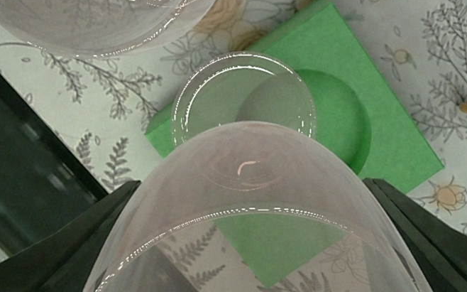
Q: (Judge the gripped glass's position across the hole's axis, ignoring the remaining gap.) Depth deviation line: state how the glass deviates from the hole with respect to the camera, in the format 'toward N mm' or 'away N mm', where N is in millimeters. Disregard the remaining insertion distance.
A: toward 18.1 mm

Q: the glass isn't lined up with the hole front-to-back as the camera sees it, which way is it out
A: forward, toward the camera

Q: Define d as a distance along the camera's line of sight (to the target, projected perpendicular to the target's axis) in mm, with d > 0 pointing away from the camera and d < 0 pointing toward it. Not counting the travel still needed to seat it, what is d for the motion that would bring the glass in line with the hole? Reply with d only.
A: 18.1

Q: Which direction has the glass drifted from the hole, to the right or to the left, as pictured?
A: It has drifted to the left.

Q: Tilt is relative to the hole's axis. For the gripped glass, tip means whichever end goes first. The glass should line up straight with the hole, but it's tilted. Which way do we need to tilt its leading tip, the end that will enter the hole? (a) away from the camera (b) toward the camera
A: b

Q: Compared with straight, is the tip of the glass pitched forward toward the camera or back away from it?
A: The tip is pitched back away from the camera.
